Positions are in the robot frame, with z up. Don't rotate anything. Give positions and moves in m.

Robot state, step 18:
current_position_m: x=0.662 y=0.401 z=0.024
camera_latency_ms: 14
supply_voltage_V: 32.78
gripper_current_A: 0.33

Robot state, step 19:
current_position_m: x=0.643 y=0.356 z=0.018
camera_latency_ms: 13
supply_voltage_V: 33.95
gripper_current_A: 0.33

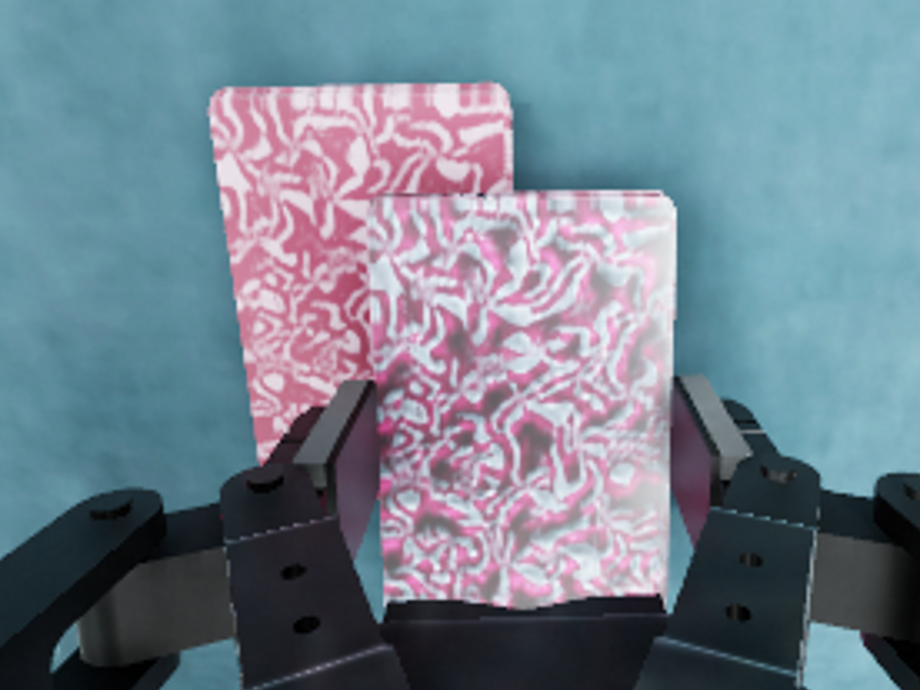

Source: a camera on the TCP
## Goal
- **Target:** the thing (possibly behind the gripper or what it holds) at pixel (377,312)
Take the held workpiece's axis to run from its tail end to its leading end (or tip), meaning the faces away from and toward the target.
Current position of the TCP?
x=0.643 y=0.356 z=0.018
